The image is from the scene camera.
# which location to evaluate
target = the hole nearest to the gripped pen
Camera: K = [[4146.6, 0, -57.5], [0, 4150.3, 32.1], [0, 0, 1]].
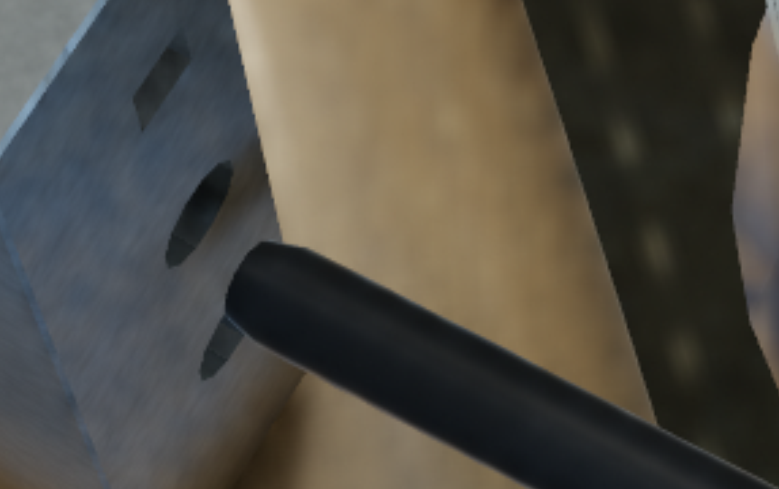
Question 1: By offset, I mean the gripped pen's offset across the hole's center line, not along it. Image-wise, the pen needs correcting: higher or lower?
Higher
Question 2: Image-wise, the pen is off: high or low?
Low
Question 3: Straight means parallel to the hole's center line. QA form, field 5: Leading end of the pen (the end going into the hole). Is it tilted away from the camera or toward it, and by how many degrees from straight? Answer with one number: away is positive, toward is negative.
7°
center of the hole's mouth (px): [199, 214]
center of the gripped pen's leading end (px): [249, 279]
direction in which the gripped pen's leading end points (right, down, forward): [-0.80, -0.40, 0.45]
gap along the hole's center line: 0.0089 m
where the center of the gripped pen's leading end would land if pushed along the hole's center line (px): [175, 237]
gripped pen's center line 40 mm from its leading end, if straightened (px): [596, 479]
